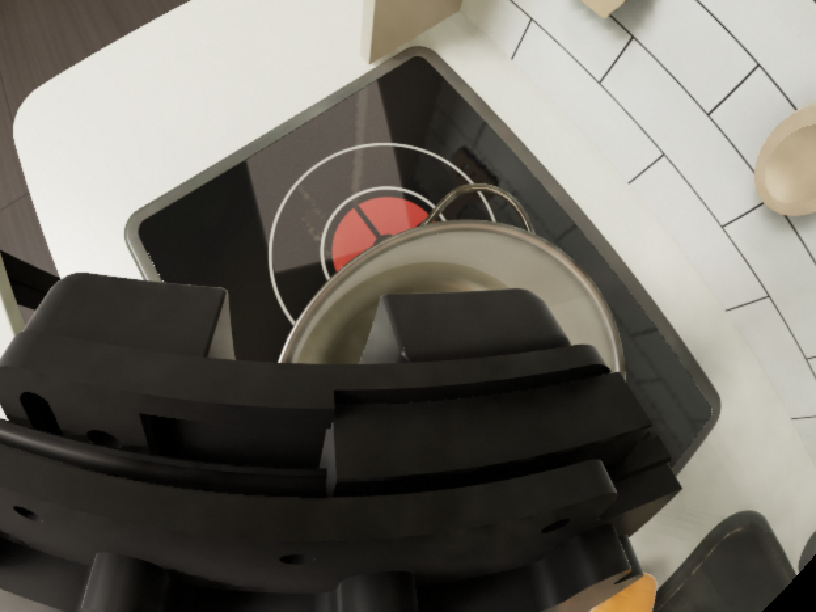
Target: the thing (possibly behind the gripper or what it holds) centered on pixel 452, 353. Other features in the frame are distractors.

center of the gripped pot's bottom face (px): (423, 393)
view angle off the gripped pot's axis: 17°
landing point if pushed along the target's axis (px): (419, 392)

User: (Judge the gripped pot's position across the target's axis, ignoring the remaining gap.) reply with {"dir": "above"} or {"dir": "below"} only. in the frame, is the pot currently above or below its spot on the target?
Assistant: {"dir": "below"}

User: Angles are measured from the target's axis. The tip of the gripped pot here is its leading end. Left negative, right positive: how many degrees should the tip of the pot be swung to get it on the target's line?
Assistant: 5°

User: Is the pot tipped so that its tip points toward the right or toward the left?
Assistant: Its tip points toward the left.

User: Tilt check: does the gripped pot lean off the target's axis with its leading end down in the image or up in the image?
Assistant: up
